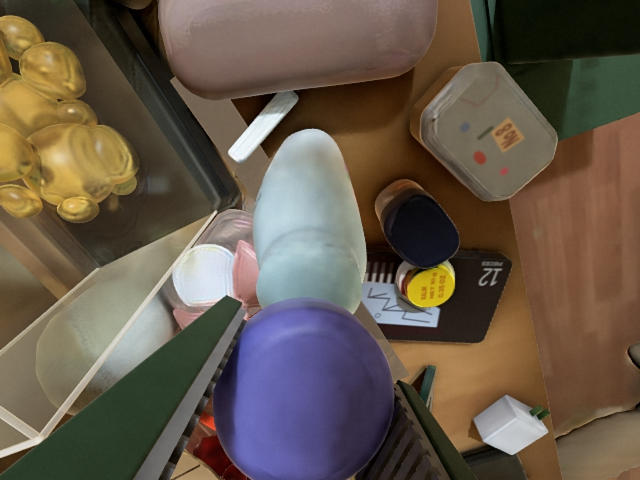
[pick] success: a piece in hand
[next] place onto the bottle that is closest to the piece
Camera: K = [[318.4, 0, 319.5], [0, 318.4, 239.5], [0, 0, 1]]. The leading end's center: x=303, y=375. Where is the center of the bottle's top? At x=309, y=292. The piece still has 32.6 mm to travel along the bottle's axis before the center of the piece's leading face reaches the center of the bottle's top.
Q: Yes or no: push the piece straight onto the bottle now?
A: No. Tilt the piece's back end 4° left and 27° farther from the camera, pivoting on its leading end. Move the piece 0.08 cm right and 0.34 cm closer to the camera. Then guide it straight on.
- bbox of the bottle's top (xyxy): [256, 245, 362, 332]
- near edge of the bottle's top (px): x=311, y=245
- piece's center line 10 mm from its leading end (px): x=305, y=392
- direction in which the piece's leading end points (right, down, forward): [-0.10, 0.00, 0.99]
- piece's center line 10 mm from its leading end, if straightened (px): x=301, y=409
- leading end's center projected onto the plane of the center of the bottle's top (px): x=306, y=300
